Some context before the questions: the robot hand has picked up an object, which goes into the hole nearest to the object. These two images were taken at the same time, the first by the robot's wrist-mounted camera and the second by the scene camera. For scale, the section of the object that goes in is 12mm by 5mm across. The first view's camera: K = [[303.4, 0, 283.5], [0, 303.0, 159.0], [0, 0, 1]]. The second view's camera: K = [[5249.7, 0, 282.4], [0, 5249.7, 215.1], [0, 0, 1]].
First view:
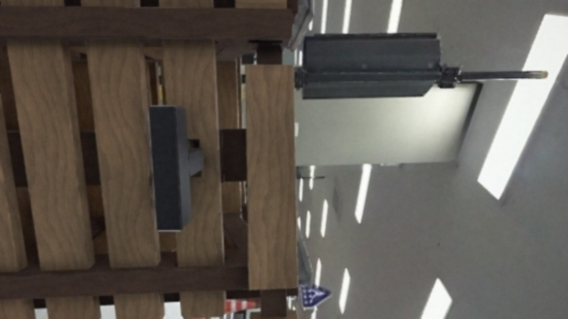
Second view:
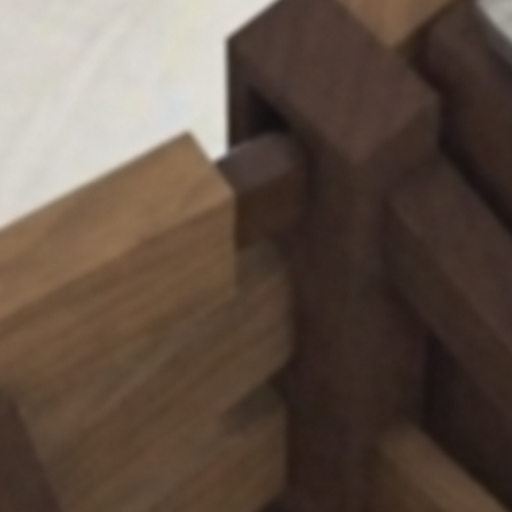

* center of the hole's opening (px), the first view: (264, 41)
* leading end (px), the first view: (269, 45)
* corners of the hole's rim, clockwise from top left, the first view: (248, 40), (281, 40), (280, 43), (248, 42)
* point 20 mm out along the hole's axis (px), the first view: (265, 87)
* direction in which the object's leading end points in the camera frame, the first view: [-0.02, -1.00, 0.02]
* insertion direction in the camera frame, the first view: [-0.01, -0.99, -0.16]
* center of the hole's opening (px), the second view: (268, 140)
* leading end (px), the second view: (298, 168)
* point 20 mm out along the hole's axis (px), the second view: (122, 254)
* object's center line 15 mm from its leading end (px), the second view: (172, 235)
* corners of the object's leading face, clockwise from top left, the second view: (287, 124), (310, 156), (309, 211), (287, 179)
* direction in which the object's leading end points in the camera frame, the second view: [0.85, -0.45, 0.26]
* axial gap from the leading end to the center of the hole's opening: 0.7 mm
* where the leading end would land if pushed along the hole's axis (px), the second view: (303, 164)
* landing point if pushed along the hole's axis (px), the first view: (269, 44)
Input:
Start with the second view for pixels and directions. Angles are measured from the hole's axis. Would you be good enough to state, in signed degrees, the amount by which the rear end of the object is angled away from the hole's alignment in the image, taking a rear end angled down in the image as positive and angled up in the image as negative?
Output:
-10°
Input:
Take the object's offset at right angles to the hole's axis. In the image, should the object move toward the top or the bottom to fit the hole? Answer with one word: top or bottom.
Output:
top
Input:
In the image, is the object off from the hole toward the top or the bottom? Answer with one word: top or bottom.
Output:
bottom
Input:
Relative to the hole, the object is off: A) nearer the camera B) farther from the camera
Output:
A
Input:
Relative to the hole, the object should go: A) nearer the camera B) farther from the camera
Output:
B
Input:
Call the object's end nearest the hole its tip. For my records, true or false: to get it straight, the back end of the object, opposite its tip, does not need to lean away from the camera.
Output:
True
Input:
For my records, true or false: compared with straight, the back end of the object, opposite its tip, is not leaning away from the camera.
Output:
False
